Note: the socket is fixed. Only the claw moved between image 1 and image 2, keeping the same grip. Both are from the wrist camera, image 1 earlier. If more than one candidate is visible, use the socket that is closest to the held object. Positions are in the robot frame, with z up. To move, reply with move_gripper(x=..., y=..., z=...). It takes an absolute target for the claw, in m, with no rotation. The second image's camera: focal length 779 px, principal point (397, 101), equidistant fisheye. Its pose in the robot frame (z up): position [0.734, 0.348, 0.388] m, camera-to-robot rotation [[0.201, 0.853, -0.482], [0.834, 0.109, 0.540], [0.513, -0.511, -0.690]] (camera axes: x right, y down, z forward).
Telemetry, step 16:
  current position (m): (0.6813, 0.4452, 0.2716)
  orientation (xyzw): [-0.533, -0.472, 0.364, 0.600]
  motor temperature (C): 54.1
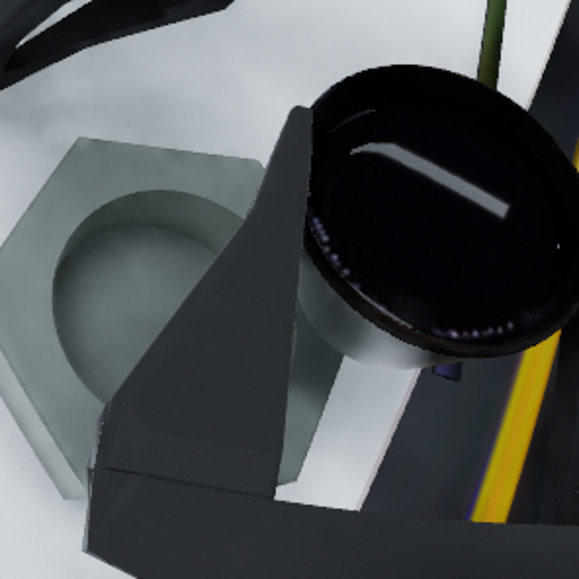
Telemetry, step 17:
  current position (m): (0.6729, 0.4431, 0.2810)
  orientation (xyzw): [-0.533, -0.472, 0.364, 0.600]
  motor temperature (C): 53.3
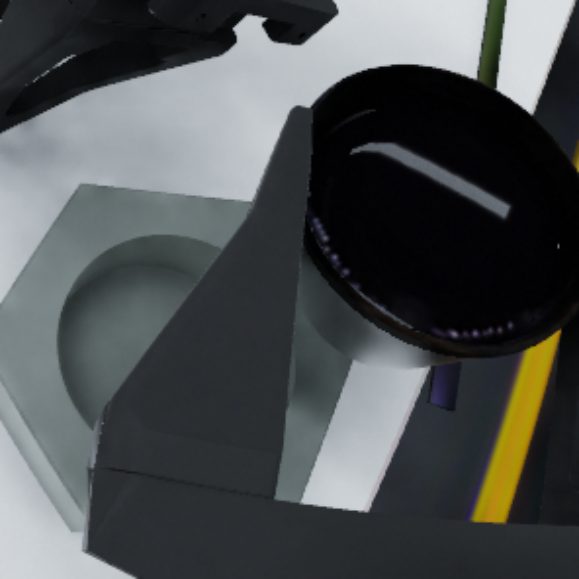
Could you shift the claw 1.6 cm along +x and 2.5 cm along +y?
move_gripper(x=0.6889, y=0.4681, z=0.2810)

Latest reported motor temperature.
53.3 C
